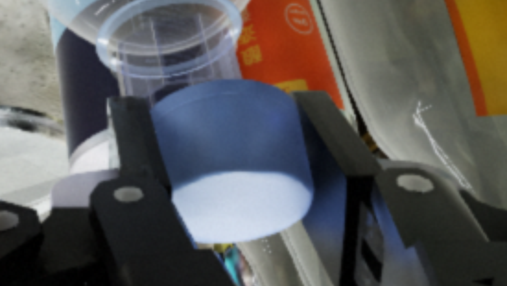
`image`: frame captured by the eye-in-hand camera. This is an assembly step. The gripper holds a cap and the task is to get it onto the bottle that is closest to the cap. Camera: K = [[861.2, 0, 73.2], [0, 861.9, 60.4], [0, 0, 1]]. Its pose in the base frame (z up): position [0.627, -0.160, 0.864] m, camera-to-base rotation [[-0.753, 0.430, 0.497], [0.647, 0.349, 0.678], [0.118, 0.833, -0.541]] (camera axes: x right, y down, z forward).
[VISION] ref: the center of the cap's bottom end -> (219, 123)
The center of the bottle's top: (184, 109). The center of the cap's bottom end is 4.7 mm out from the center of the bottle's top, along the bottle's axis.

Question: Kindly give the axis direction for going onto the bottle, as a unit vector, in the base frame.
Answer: [0.00, 0.00, -1.00]
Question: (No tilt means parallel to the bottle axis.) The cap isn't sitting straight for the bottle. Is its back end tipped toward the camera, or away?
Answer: Toward
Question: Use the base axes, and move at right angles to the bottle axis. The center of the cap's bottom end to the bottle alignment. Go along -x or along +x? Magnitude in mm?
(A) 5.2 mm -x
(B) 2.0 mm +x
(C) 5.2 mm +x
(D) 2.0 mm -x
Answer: C
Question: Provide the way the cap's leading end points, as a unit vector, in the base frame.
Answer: [-0.02, 0.11, -0.99]
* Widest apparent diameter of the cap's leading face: 157 px
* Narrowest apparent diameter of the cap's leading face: 83 px
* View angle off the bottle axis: 62°
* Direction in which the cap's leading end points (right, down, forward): [-0.03, -0.79, 0.61]
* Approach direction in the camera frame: [-0.12, -0.83, 0.54]
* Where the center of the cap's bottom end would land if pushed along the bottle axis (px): (214, 102)
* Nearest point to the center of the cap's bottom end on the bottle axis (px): (189, 130)
